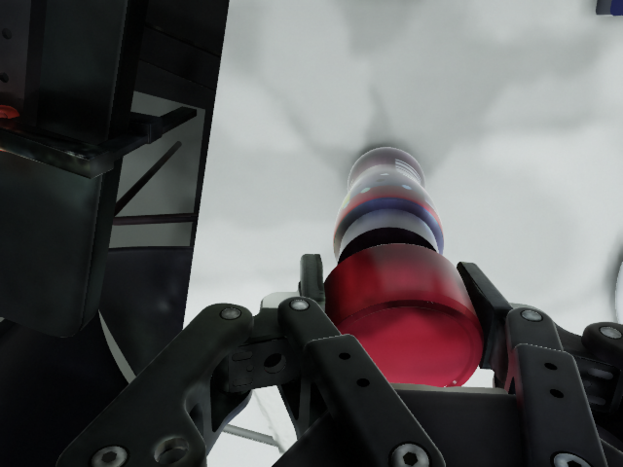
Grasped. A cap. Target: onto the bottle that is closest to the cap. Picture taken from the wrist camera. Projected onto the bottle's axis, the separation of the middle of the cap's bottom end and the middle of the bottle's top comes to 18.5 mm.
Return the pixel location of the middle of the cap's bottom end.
(390, 301)

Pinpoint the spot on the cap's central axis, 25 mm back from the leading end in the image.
(399, 354)

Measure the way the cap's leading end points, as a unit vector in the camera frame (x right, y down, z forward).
[0.04, -0.54, 0.84]

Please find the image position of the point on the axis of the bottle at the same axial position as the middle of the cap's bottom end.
(390, 301)

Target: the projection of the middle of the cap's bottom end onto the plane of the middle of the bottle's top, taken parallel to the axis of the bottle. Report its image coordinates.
(388, 274)

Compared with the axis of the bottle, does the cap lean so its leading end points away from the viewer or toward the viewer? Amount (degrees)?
toward, 7.3 deg

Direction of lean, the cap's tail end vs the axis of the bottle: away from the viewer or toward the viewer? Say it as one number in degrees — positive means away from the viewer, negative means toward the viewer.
7.3
